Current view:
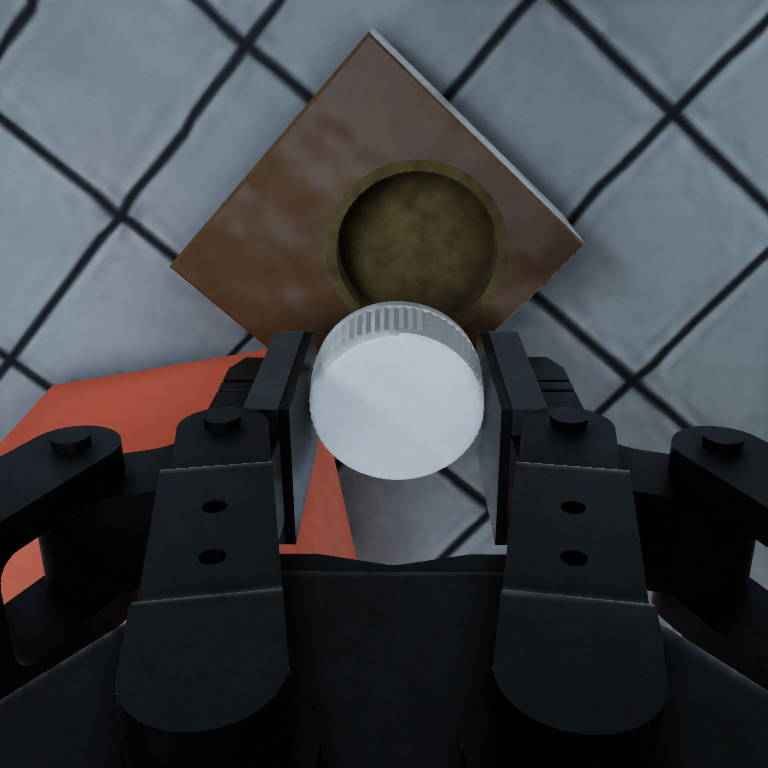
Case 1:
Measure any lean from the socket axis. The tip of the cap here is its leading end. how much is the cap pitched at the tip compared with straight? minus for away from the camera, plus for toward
+5.6°
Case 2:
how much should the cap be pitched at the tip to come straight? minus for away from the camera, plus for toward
-5.6°
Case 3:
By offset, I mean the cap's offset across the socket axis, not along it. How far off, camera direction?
17 mm too far from the camera.
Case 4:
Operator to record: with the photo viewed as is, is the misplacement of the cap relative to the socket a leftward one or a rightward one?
Leftward
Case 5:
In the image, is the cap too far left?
Yes
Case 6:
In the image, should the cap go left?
No
